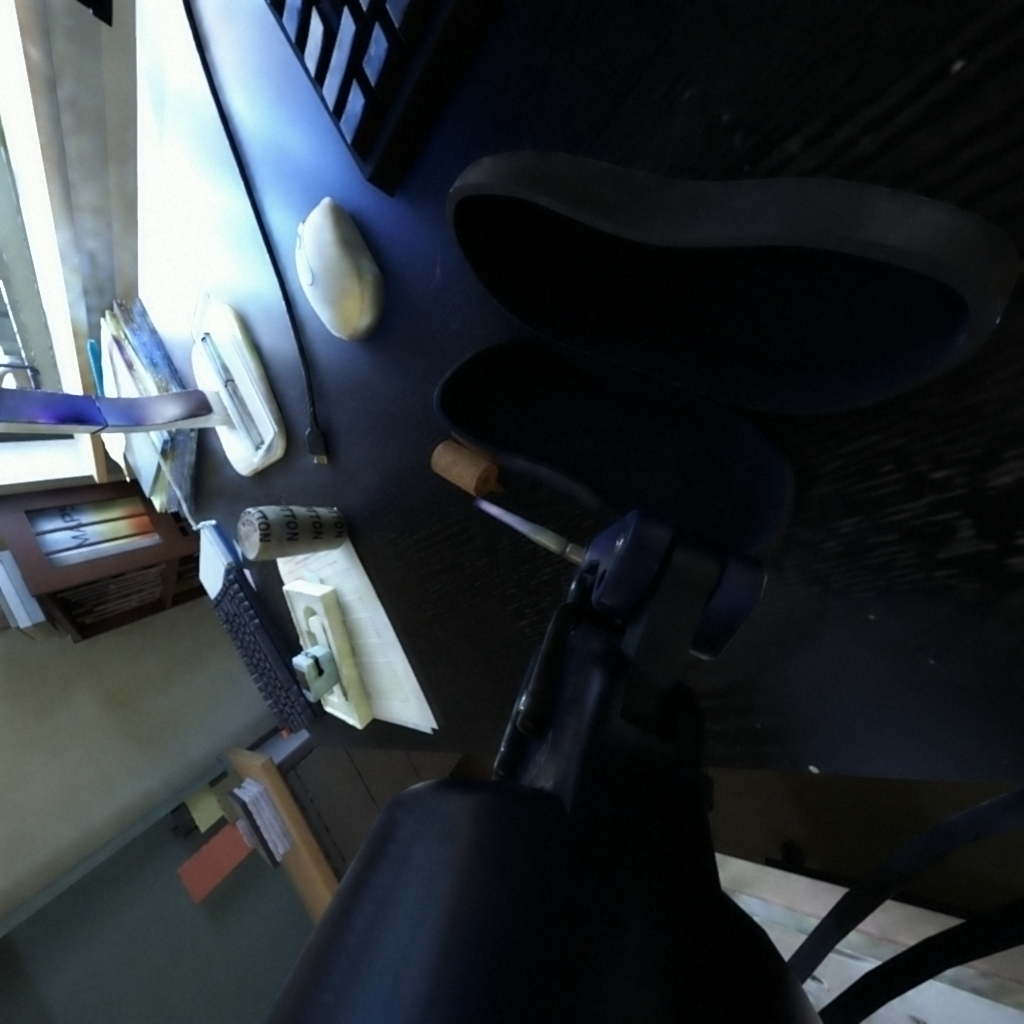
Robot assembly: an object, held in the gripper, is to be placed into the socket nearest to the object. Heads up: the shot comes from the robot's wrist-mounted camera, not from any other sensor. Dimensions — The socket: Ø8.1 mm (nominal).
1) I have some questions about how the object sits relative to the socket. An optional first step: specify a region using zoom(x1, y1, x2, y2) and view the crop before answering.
zoom(420, 450, 520, 550)
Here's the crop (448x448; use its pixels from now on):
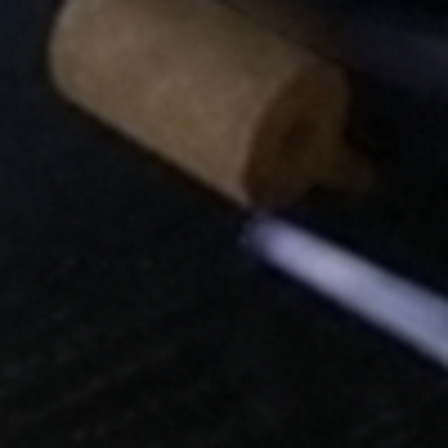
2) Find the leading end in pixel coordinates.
[255, 230]
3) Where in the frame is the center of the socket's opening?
[297, 139]
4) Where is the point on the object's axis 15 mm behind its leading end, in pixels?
[346, 279]
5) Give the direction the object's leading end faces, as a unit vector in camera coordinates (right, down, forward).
[-0.84, -0.44, 0.31]
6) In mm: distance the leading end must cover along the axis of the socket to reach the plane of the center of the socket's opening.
3.6 mm
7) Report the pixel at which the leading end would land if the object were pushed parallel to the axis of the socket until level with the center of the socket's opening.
[235, 218]
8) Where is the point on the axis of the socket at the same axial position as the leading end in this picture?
[317, 151]
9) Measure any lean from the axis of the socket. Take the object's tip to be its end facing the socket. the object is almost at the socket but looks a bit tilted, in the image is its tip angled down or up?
its tip is angled down.
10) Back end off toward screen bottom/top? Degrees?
Toward screen top, 3°
